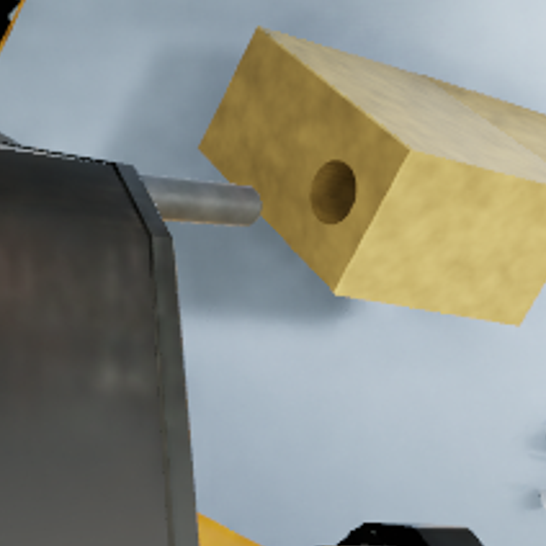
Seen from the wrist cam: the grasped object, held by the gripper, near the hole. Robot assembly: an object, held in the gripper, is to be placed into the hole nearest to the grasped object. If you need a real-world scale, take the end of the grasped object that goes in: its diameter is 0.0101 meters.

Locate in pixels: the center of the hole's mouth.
x=332, y=192
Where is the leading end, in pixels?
x=252, y=206
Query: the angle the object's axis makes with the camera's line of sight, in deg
54.9°
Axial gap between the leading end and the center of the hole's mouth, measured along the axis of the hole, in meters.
0.0172 m
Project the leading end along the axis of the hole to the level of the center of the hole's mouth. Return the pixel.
x=331, y=223
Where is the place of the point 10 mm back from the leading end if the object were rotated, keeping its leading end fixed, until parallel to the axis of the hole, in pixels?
x=203, y=196
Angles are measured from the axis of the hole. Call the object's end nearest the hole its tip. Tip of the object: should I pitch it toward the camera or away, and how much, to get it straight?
Away, 4.0°
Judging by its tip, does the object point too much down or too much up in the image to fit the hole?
up
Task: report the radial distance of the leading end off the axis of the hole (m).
0.0052 m
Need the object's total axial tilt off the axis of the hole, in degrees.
6.7°
